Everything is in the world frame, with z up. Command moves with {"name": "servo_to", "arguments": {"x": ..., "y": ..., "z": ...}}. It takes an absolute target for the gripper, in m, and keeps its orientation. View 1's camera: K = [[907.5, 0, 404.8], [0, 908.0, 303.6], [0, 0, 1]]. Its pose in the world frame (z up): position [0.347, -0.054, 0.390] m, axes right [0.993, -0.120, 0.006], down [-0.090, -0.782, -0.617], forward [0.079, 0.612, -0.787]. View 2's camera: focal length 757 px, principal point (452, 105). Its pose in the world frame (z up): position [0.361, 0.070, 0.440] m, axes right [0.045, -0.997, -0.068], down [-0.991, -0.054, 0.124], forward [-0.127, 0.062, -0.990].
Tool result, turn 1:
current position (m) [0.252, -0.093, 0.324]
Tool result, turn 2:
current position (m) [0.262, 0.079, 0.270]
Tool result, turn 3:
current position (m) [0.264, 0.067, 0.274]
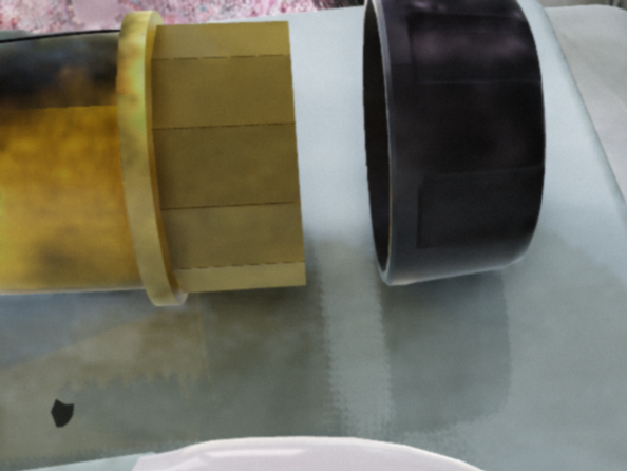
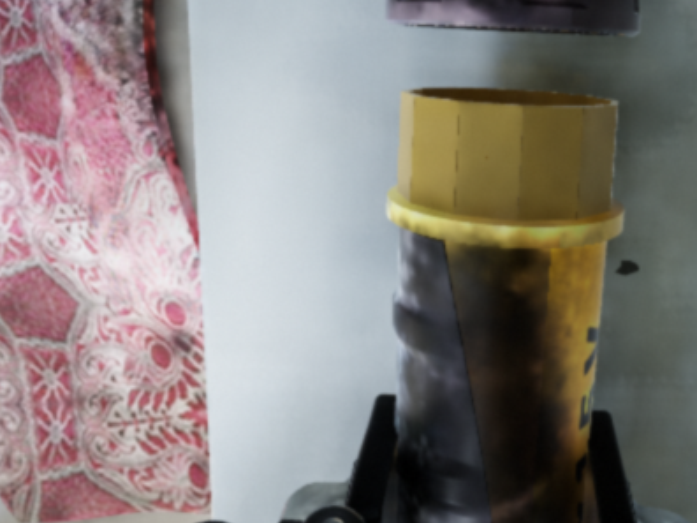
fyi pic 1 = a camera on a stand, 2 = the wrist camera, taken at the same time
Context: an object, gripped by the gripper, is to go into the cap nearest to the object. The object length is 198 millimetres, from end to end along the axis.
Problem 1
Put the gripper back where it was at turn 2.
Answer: {"name": "servo_to", "arguments": {"x": 0.262, "y": 0.079, "z": 0.270}}
